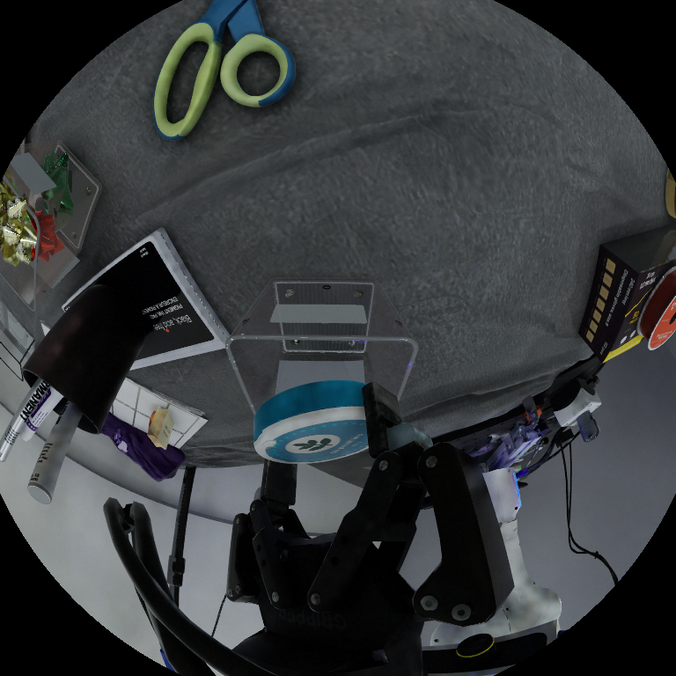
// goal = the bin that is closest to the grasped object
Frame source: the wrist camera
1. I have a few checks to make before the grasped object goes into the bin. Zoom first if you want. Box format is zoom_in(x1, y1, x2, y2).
zoom_in(170, 200, 500, 530)
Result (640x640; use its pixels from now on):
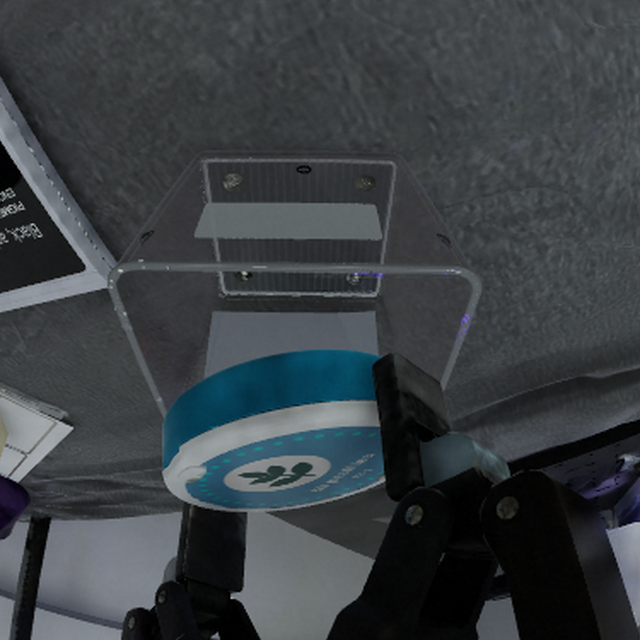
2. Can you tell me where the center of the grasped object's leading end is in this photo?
[290, 413]
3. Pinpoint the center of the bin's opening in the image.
[294, 381]
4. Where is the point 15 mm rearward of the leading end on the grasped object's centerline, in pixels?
[299, 458]
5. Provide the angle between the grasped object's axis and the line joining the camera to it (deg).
65
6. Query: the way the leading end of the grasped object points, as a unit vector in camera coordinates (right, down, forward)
[-0.21, -0.73, 0.65]
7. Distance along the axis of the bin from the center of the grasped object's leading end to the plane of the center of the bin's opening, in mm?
12 mm
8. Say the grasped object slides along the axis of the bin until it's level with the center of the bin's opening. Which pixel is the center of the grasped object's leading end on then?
[291, 380]
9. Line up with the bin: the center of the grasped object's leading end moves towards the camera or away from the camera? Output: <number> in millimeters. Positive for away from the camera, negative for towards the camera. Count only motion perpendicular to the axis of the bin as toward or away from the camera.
0
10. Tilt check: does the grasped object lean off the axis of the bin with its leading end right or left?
left
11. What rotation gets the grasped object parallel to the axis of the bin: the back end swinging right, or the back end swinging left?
left
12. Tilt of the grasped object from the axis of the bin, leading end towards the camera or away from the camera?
towards
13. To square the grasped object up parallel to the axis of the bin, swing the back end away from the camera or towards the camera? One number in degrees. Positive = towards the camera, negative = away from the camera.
+4
